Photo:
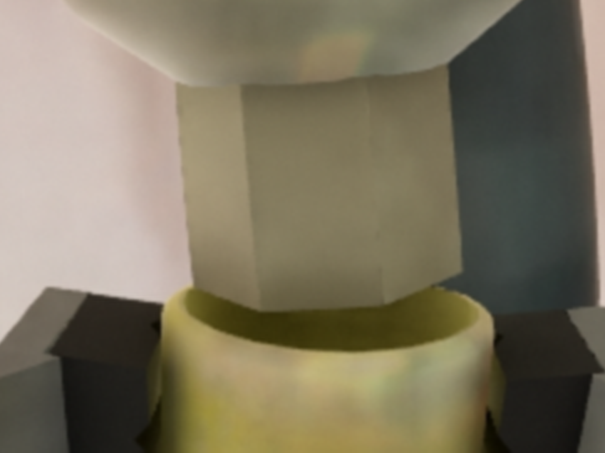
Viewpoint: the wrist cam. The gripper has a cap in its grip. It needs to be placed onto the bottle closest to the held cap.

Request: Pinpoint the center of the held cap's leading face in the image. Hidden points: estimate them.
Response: [328, 305]
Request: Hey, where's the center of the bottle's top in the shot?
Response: [329, 267]
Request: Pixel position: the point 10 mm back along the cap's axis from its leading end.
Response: [324, 391]
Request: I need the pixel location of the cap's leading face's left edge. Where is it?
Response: [164, 293]
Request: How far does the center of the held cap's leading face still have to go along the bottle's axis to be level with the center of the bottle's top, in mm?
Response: 4 mm
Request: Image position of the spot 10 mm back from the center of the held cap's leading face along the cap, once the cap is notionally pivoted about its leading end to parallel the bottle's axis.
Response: [336, 389]
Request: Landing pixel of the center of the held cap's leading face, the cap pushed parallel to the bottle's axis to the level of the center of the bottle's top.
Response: [326, 272]
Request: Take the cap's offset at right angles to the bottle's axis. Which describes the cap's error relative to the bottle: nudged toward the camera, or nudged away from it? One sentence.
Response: It's nudged toward the camera.
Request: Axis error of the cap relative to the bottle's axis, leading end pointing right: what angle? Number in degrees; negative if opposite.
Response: +7
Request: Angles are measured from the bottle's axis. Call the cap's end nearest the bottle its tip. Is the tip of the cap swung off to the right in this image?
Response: Yes.
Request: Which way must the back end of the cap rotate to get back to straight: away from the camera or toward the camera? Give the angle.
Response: Away from the camera, 4°
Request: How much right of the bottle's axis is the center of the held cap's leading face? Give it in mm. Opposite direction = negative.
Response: 0
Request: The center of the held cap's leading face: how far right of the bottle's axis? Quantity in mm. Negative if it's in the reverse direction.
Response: 0
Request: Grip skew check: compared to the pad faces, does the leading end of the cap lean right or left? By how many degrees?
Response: 0°
